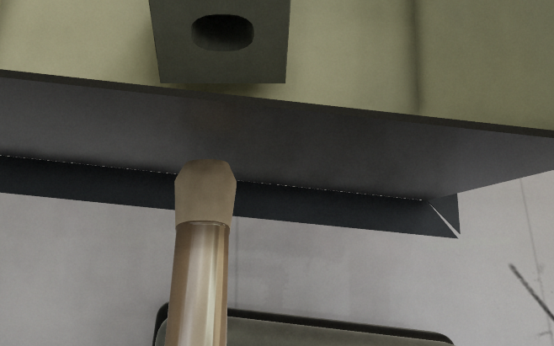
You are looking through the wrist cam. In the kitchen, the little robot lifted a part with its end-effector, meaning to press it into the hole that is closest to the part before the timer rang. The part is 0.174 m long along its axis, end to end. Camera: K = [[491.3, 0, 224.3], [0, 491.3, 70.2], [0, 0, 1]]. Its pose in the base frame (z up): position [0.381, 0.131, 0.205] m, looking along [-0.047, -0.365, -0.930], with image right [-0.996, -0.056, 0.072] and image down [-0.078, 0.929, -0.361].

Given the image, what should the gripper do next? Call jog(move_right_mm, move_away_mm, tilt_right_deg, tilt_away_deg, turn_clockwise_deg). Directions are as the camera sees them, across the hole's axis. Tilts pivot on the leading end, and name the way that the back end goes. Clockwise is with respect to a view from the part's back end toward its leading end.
jog(1.6, -6.4, -1, 1, 0)

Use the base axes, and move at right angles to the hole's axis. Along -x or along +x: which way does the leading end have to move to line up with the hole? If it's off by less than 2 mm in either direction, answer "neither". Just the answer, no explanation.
neither

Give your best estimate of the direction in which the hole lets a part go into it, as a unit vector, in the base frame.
[-0.02, -0.87, -0.50]

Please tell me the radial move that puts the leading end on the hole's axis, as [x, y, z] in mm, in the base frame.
[-1.5, -3.2, 5.6]

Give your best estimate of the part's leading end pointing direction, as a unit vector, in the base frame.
[-0.01, -0.86, -0.51]

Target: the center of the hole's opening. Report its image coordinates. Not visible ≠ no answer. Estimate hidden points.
[222, 33]

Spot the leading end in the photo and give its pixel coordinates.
[206, 166]

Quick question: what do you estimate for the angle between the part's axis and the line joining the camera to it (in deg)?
49

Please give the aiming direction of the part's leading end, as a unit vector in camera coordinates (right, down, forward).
[0.02, -0.62, 0.79]

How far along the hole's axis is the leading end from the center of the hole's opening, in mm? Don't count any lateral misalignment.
54 mm

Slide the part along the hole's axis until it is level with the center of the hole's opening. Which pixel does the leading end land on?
[216, 47]
